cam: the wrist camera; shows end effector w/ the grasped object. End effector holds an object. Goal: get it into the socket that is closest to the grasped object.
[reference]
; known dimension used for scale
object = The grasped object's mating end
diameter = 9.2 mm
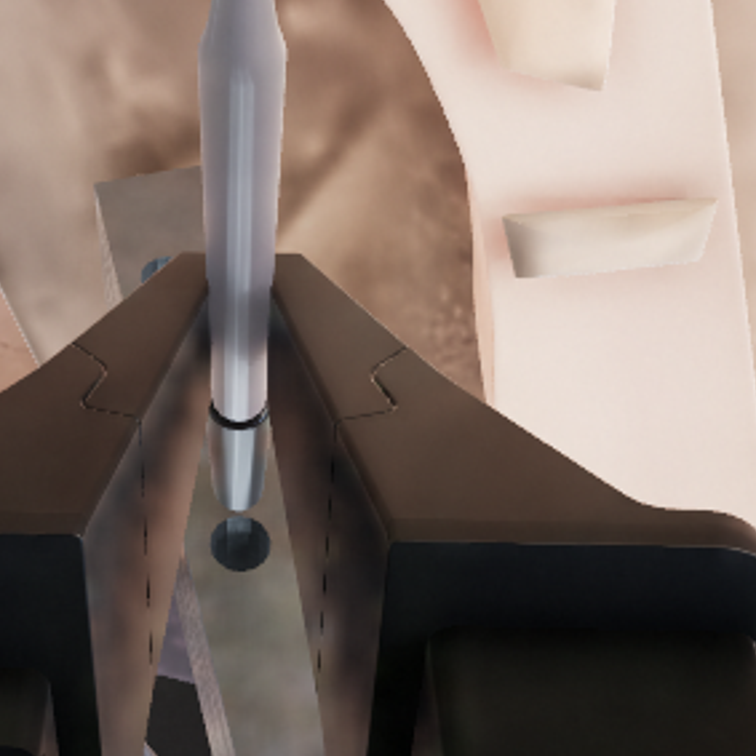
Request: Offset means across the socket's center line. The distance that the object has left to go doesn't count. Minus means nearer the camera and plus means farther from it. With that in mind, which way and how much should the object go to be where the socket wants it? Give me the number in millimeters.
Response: -5.7 mm
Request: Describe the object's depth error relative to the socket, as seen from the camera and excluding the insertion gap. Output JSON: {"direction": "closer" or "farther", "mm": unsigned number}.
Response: {"direction": "farther", "mm": 5.7}
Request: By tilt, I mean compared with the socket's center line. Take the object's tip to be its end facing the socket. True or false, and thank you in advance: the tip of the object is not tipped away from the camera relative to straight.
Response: False
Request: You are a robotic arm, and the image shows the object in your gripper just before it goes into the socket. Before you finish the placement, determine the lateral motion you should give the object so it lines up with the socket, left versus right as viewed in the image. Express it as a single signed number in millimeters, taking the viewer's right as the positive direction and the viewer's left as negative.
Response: +0.7 mm
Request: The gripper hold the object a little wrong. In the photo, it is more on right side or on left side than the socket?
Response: Left side
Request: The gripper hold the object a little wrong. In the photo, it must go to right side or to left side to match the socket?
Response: Right side
